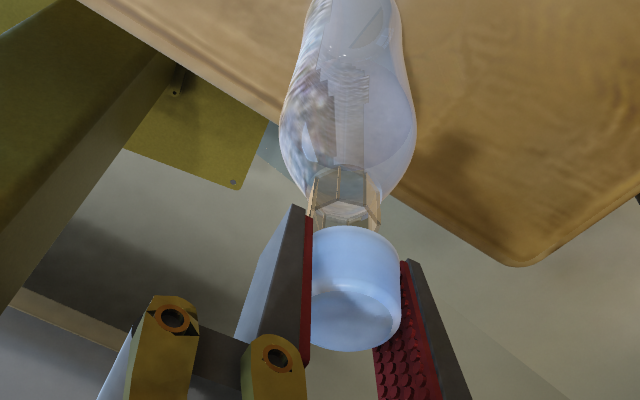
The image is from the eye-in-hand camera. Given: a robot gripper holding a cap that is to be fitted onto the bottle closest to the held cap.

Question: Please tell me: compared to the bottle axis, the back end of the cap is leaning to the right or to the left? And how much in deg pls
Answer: 0 degrees
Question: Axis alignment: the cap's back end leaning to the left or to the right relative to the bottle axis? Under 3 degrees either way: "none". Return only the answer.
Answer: none
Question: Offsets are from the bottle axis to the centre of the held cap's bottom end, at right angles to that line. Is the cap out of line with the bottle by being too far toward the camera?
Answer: Yes
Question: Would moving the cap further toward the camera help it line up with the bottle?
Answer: No
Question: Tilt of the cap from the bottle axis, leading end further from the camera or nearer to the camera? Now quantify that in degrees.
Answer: Nearer, 1 degree
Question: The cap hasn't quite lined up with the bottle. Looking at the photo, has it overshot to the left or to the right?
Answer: It has overshot to the right.
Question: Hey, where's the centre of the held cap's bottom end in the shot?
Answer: x=346, y=261
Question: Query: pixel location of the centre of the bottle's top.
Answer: x=342, y=227
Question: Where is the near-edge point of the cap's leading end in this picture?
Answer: x=349, y=223
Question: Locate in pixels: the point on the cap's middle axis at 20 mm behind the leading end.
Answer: x=344, y=314
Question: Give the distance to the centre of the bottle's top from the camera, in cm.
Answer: 16.9 cm
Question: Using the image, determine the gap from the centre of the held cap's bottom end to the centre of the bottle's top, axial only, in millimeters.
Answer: 20.8 mm
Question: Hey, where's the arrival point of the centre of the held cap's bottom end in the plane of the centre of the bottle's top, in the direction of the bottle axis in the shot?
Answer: x=349, y=217
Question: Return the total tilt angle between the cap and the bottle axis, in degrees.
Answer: 1 degree
